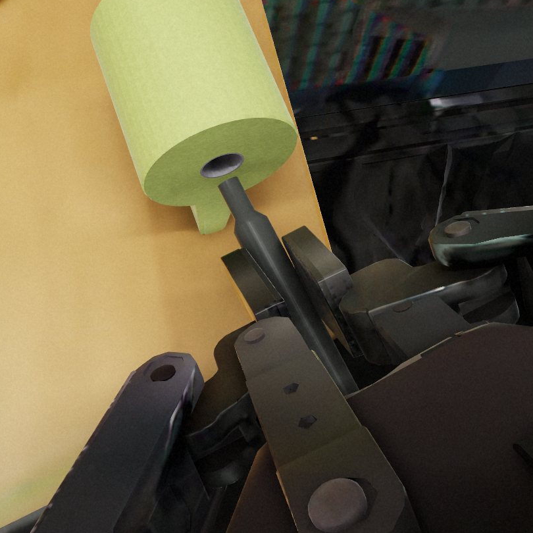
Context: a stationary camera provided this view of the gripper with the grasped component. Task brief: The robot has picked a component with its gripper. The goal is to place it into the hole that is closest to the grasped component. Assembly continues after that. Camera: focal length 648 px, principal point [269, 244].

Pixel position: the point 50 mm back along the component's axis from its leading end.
[316, 351]

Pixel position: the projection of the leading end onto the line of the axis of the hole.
[228, 182]

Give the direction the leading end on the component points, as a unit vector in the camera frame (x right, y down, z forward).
[-0.46, -0.88, 0.10]

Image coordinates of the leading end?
[227, 182]

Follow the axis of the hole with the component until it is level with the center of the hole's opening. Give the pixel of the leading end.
[220, 165]

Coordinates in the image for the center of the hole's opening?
[222, 165]

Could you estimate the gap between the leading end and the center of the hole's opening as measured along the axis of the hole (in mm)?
5.3 mm

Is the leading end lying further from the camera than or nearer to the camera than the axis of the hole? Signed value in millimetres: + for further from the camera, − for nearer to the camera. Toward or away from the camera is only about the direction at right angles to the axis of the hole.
-0.6

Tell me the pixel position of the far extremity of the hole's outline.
[225, 174]

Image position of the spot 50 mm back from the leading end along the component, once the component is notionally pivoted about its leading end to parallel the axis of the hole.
[297, 359]

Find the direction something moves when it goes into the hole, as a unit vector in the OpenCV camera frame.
[-0.35, -0.88, 0.30]

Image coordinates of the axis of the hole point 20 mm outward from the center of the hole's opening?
[247, 231]

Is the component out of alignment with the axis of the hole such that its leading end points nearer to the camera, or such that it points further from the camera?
Nearer

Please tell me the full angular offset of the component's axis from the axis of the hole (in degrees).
13°
